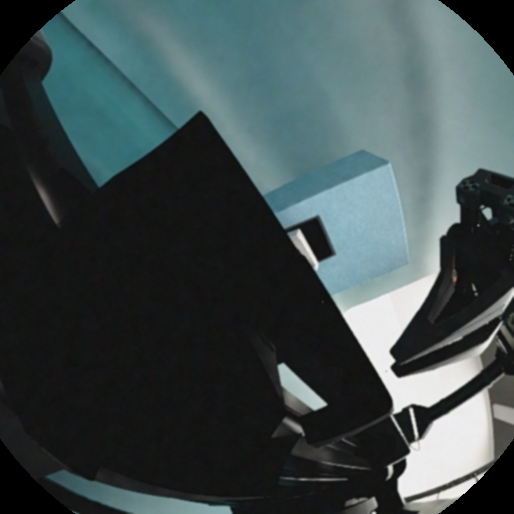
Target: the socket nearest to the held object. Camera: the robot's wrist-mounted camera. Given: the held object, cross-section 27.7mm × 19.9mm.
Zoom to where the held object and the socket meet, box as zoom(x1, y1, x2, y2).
zoom(180, 140, 360, 320)
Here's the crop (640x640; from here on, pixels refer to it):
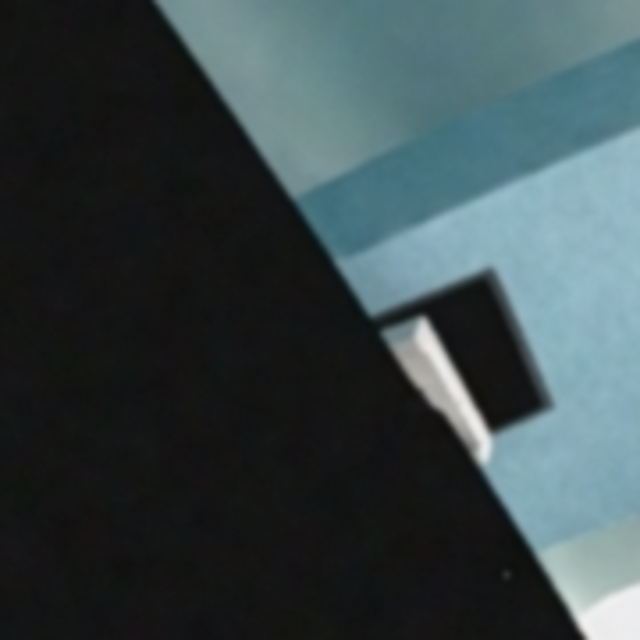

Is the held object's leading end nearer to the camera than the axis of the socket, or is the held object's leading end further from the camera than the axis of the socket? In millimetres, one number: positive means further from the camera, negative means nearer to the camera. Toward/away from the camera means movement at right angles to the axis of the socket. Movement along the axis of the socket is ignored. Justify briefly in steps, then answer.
Leading end at (361, 414), socket at (409, 390)
Gap along the axis ≈ 6.4 mm
Pushed straight in, it lands at (360, 385)
Its miss has a component of 8.0 px nearer to the camera
Scale that way ≈ 6.27 px/mm
Offset = 8.0 / 6.27 = 1.3 mm
Final answer: -1.3

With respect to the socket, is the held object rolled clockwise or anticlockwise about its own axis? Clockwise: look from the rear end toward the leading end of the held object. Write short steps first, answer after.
Across its leading end, its midline runs from (320, 351) to (398, 472)
Matched to the socket, that would run from (324, 349) to (393, 473)
So it's rolled about 4° anticlockwise
Final answer: anticlockwise

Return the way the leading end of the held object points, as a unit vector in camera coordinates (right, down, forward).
[0.33, -0.57, 0.75]

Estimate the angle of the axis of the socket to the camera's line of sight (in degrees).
34 deg
